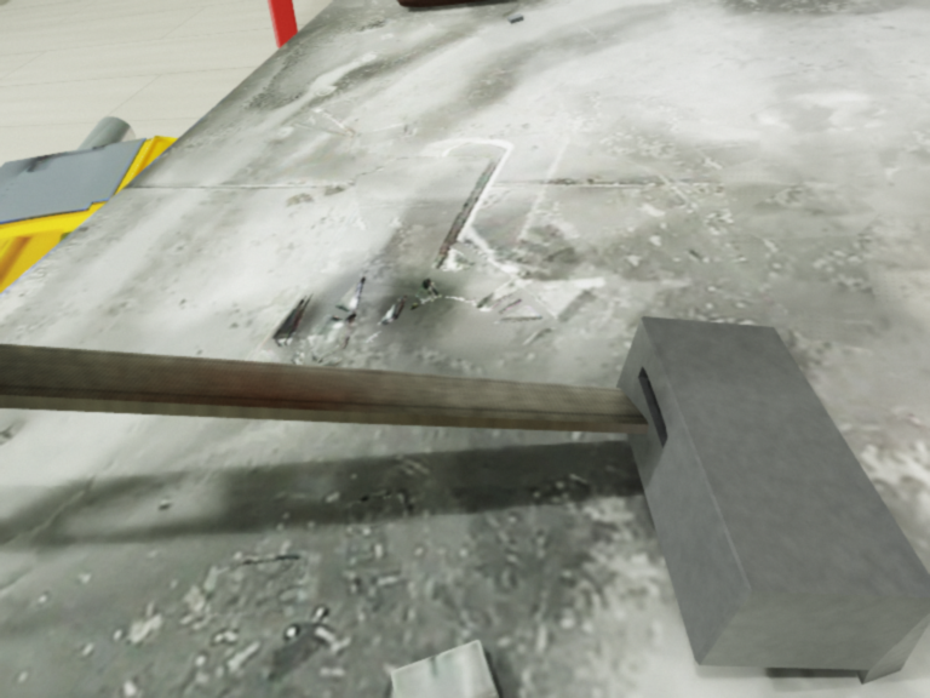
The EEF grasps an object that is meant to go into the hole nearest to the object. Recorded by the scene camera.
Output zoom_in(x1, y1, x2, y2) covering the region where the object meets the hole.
zoom_in(360, 250, 740, 630)
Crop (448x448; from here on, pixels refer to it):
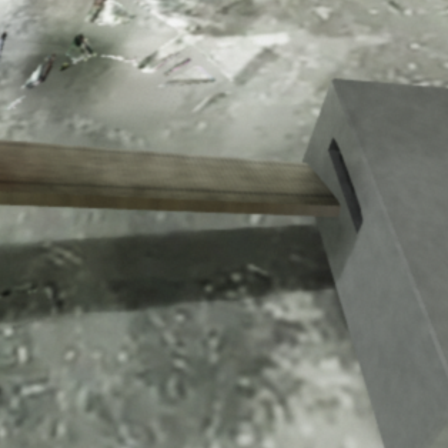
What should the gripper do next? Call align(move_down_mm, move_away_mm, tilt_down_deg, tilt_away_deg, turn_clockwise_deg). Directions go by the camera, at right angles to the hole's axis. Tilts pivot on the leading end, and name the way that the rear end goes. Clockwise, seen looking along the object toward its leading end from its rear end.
align(-1.1, 1.6, 0, 1, 21)
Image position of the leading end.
(321, 187)
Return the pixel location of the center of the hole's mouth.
(345, 181)
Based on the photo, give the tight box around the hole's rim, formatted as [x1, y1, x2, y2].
[328, 139, 363, 230]
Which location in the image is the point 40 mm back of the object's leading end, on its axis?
(67, 171)
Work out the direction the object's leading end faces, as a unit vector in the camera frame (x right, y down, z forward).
[0.99, 0.07, 0.12]
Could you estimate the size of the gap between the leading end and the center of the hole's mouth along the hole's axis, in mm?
4.5 mm
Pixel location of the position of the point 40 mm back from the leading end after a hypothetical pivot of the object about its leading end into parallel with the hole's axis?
(67, 169)
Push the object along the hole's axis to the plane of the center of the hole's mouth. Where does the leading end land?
(348, 188)
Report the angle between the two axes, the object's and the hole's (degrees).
1 deg
